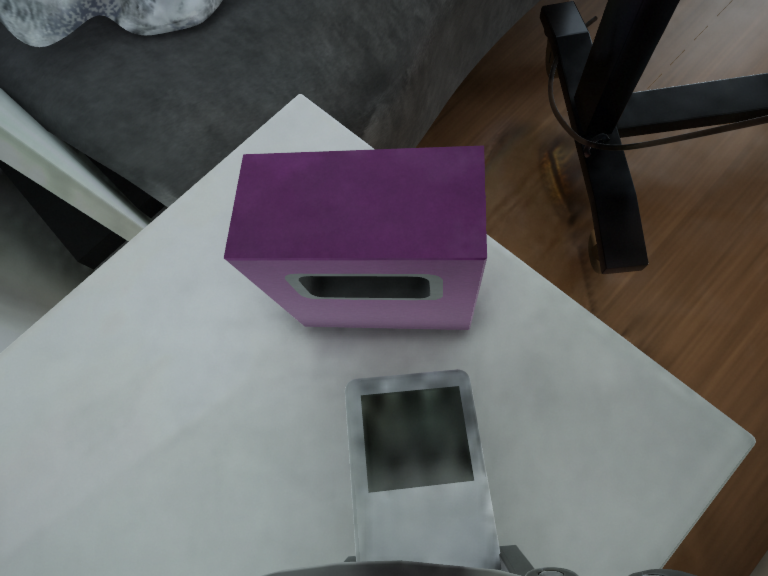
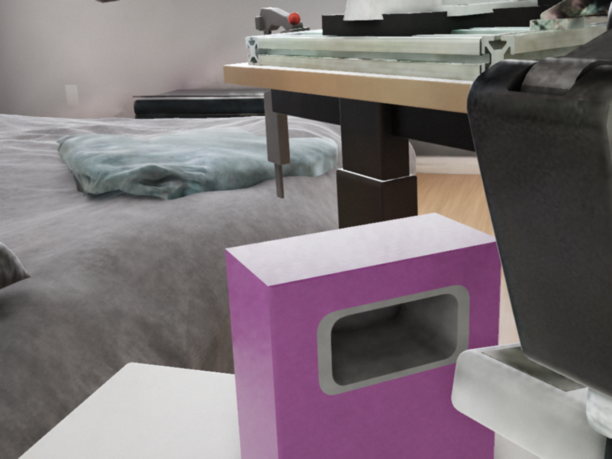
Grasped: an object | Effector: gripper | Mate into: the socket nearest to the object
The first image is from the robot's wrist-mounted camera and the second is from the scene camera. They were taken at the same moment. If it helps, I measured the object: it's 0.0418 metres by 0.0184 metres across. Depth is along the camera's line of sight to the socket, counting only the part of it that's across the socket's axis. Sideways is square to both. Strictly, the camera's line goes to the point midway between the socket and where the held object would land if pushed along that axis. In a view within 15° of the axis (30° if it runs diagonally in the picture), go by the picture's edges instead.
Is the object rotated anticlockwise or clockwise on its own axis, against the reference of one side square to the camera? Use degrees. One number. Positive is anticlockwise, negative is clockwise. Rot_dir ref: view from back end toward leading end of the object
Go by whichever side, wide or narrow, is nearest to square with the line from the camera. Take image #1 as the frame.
-7
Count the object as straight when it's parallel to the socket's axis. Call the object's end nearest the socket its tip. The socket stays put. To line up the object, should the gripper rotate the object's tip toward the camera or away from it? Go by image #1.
Rotate the tip 2° toward the camera.
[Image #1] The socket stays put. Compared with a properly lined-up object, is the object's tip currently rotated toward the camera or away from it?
The tip is rotated 2° away from the camera.
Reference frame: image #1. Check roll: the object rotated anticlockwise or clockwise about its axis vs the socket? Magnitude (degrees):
clockwise, 10°
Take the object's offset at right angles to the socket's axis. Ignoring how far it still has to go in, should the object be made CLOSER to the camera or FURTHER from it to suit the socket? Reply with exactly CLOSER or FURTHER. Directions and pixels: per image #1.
FURTHER
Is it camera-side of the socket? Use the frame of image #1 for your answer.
Yes.
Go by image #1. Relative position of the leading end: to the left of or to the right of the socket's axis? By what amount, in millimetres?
right, 15.7 mm
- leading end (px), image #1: (405, 376)
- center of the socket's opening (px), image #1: (366, 287)
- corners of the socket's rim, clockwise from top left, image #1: (294, 276), (429, 276), (430, 298), (313, 297)
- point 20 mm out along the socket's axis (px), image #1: (362, 340)
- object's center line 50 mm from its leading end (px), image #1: (424, 542)
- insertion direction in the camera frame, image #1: [0.05, -0.94, 0.33]
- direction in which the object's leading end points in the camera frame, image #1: [-0.10, -0.93, 0.36]
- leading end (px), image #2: (499, 369)
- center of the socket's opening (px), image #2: (396, 338)
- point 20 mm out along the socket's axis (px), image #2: (430, 363)
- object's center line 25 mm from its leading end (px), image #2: (569, 402)
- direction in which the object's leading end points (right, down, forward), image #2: [-0.54, -0.21, 0.81]
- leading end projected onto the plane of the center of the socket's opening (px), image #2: (437, 329)
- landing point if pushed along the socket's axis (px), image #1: (408, 288)
